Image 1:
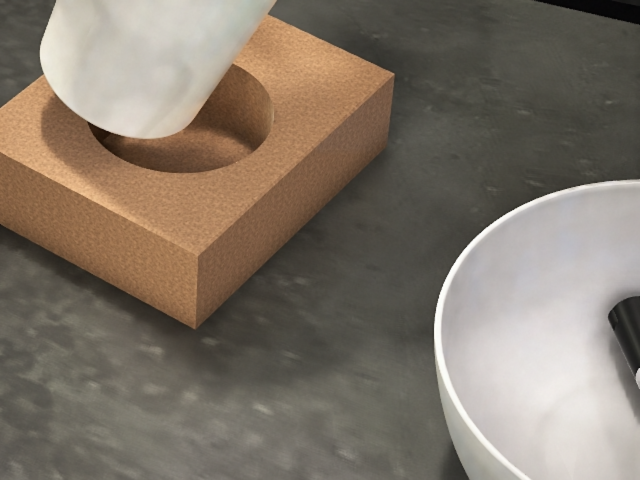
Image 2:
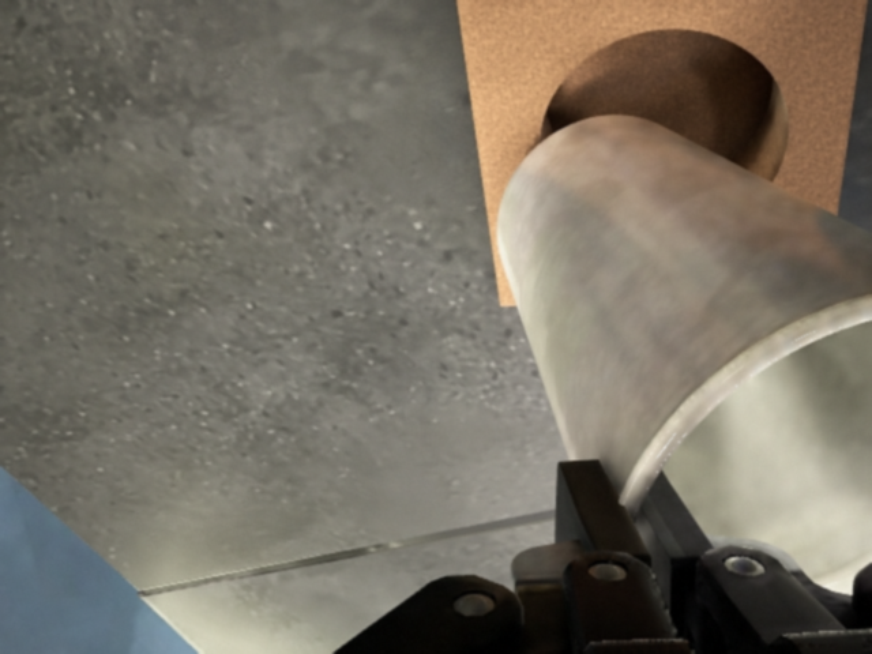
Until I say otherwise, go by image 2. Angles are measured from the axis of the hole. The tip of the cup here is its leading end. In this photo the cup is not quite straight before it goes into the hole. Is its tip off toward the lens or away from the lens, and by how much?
Away from the lens, 11°

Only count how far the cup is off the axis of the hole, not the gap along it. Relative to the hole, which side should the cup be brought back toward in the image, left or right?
Right

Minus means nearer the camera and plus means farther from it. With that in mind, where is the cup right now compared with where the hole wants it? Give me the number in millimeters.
+14.6 mm

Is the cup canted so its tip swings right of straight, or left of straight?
Left

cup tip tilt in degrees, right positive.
-18
